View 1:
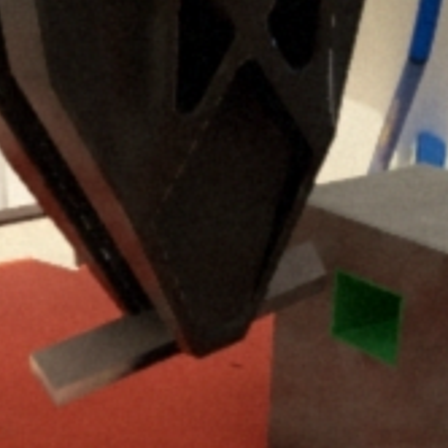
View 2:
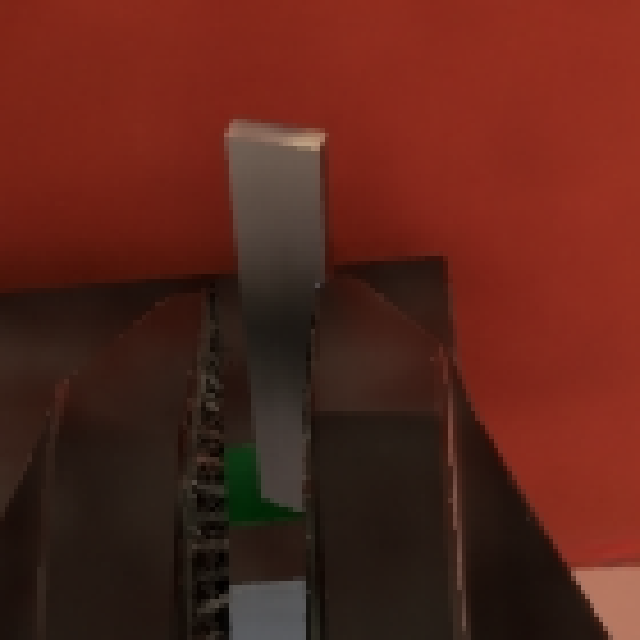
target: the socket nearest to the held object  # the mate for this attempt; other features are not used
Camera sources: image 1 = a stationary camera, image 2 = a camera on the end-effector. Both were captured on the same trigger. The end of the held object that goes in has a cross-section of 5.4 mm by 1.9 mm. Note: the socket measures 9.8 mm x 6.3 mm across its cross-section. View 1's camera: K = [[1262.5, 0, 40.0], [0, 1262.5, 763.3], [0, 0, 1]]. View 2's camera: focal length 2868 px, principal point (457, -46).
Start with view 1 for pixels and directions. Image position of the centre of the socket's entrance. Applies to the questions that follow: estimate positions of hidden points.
(365, 316)
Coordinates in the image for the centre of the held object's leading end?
(323, 261)
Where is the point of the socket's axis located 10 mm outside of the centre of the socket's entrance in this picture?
(279, 337)
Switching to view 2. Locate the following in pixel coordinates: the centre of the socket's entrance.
(246, 485)
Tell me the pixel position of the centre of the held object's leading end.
(307, 512)
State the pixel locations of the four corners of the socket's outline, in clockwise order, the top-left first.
(174, 455), (314, 443), (319, 515), (176, 527)
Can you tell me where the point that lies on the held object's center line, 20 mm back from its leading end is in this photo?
(292, 276)
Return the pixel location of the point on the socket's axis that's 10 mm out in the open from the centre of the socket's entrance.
(236, 390)
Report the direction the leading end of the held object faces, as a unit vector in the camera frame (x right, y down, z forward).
[0.02, 0.85, 0.52]
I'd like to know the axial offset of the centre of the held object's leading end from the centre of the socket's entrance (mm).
2
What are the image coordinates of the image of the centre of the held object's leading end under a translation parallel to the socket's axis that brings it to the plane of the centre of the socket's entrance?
(309, 535)
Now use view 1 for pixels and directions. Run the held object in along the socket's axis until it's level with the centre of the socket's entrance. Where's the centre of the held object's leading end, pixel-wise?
(344, 256)
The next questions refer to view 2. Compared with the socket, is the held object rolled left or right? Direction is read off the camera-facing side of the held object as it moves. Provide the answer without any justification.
Left
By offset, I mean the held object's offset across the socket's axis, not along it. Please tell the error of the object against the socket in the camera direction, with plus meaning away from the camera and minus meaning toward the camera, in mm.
-5 mm
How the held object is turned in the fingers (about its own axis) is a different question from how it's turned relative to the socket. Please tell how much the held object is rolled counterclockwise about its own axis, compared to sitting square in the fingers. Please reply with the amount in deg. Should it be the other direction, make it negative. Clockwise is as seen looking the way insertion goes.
-15
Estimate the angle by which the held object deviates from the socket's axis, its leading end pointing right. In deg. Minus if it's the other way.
-1
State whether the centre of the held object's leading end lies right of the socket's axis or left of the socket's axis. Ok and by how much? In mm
4 mm right
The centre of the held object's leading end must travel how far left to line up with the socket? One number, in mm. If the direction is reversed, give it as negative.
4
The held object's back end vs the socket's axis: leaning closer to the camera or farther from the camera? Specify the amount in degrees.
9° farther
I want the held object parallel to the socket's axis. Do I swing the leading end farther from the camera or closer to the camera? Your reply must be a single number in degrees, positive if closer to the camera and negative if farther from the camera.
-9
